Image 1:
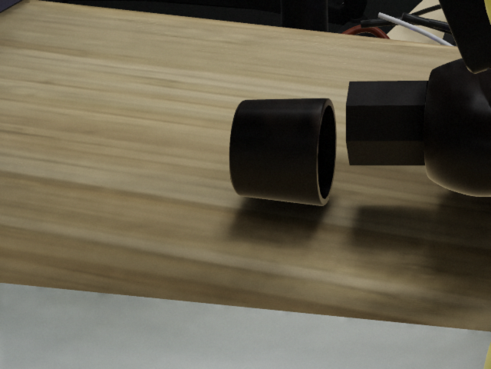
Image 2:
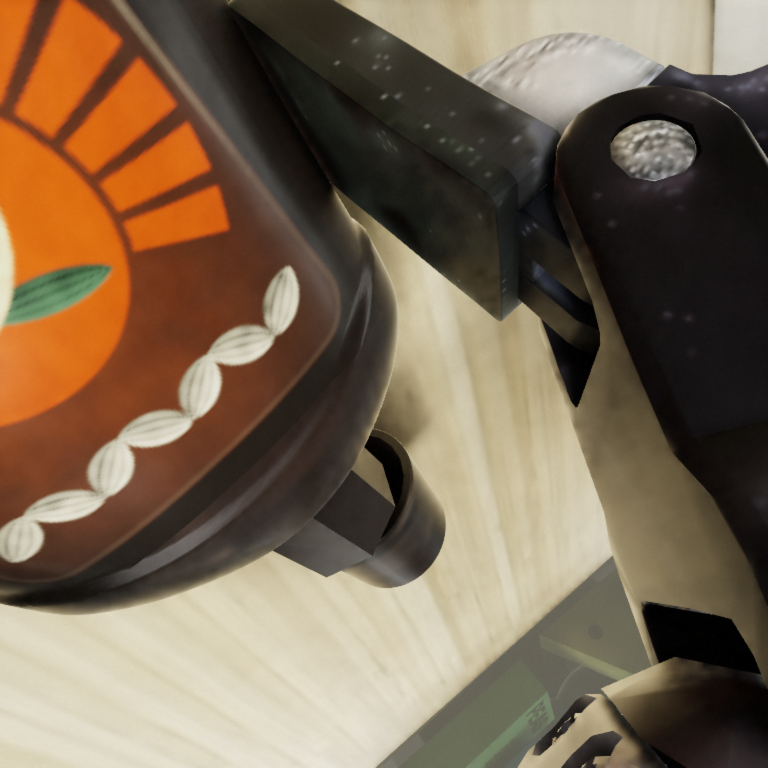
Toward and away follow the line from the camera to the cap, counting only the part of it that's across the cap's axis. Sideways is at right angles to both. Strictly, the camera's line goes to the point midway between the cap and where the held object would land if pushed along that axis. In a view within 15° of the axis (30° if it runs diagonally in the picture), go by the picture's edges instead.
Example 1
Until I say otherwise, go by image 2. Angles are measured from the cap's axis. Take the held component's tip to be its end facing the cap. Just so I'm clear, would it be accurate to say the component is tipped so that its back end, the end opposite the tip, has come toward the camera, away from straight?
Yes
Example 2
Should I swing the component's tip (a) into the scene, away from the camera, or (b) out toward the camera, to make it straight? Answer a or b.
b
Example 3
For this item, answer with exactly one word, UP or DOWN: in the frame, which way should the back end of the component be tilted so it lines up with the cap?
UP
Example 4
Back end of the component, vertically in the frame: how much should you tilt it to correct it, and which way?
3°, up
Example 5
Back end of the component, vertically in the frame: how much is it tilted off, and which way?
3°, down
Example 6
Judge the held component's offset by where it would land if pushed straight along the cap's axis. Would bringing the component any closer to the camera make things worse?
Yes
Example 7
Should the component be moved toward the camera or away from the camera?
away from the camera
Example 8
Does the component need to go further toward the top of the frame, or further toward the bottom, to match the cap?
Further toward the top
